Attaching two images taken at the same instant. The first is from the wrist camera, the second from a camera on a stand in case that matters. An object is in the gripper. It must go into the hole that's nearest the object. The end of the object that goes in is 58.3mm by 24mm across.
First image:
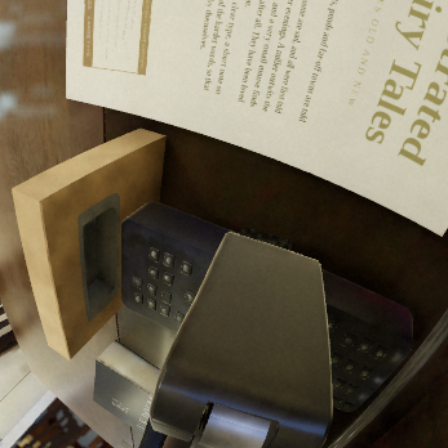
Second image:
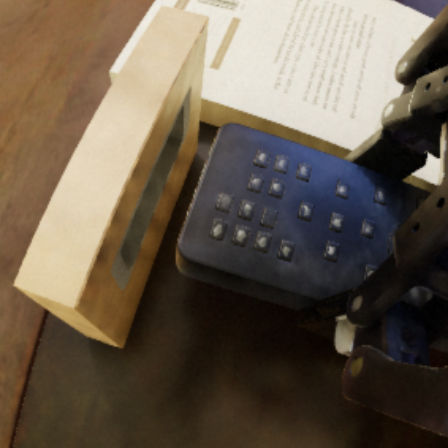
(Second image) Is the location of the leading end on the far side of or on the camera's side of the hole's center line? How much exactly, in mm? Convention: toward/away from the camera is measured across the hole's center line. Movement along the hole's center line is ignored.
Far side, 11 mm

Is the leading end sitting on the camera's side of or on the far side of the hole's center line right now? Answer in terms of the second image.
Far side
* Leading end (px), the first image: (132, 254)
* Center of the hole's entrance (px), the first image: (101, 261)
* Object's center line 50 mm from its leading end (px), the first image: (221, 294)
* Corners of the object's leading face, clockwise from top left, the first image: (120, 219), (147, 199), (142, 280), (120, 303)
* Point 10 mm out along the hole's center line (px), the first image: (116, 269)
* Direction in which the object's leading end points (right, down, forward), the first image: [-0.88, -0.40, 0.27]
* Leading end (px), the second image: (196, 194)
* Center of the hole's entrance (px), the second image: (155, 186)
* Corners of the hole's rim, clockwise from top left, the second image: (184, 101), (183, 139), (129, 274), (119, 251)
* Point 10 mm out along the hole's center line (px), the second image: (182, 195)
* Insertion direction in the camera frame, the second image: [-0.95, -0.30, -0.04]
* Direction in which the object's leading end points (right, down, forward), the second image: [-0.95, -0.30, -0.07]
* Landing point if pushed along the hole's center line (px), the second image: (162, 183)
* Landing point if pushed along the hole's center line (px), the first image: (111, 244)

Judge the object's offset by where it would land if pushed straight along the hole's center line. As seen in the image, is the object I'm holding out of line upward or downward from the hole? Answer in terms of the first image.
upward

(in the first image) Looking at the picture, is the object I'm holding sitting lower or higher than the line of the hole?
higher
